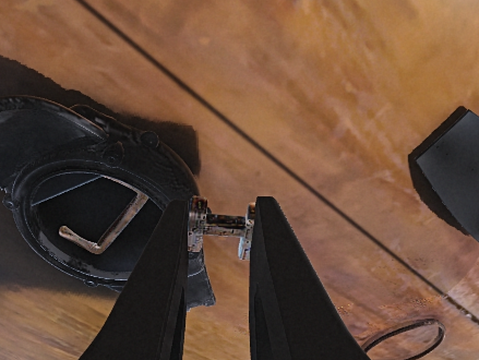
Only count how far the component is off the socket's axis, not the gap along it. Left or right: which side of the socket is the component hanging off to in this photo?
right

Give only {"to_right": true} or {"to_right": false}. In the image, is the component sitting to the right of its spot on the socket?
{"to_right": true}

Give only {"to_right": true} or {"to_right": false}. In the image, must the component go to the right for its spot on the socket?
{"to_right": false}

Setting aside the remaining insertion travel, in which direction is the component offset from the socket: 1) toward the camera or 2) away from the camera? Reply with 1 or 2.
1
